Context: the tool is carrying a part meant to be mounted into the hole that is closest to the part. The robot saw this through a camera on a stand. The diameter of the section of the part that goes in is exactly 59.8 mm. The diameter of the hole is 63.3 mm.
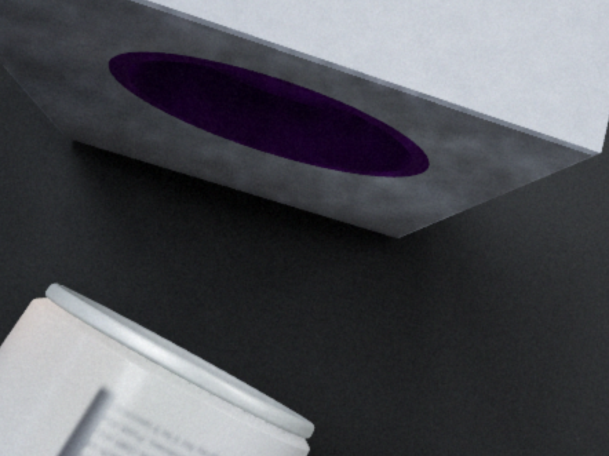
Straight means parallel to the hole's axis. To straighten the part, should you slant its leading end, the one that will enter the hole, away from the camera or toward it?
toward

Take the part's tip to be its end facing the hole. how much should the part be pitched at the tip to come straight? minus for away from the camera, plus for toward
+1.6°

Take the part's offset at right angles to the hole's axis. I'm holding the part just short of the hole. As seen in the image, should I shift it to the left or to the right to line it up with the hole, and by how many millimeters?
To the right, 1.5 mm

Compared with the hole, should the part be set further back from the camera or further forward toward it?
Further back

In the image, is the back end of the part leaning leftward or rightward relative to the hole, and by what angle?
Leftward, 13.4°

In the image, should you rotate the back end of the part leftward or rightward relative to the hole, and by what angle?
Rightward, 13.4°

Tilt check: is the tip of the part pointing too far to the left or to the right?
right
